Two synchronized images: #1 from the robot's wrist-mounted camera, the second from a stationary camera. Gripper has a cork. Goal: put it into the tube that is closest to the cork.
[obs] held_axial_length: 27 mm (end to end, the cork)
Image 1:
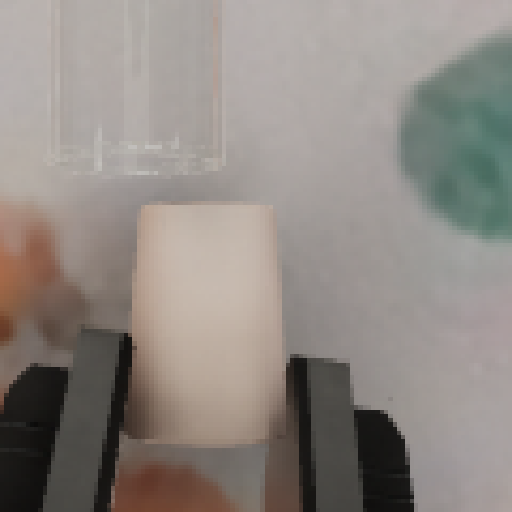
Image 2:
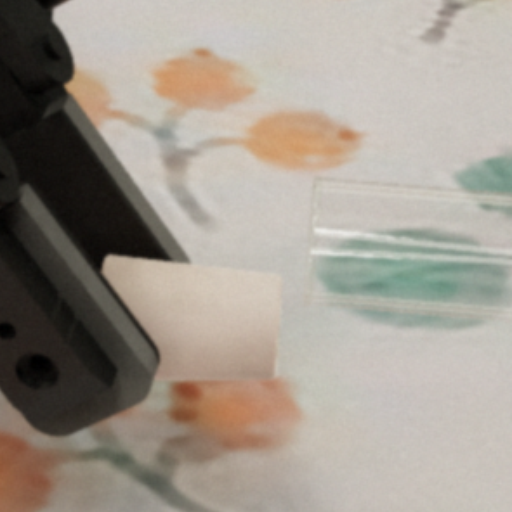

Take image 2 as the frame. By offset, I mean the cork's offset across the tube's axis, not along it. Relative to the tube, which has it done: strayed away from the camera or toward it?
toward
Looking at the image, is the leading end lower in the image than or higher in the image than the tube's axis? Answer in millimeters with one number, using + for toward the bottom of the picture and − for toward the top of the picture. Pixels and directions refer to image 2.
+13.5
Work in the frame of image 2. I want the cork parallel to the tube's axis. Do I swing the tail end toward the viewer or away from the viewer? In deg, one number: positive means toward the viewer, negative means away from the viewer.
+1
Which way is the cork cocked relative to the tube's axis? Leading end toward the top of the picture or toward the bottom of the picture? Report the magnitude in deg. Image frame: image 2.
2° up
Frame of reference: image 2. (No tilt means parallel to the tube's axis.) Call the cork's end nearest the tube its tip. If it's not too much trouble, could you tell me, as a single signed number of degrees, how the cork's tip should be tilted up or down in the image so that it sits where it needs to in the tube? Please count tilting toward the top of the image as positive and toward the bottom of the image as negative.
-2°
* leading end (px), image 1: (207,205)
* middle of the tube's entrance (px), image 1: (135,165)
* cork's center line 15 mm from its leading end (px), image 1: (206,334)
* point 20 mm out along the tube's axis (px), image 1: (135,349)
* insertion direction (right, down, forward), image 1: [0.00, -1.00, -0.03]
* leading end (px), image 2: (279,327)
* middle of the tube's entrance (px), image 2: (308,240)
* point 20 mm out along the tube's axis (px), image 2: (177,230)
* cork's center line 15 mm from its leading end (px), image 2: (180,321)
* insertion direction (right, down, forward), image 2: [0.99, 0.08, -0.08]
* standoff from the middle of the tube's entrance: 3.3 mm
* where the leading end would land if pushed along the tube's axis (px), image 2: (301,329)
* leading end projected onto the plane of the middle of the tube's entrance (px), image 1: (207,177)
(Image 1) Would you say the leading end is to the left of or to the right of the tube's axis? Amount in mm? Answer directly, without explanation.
8.1 mm right
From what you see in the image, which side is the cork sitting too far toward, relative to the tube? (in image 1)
The right
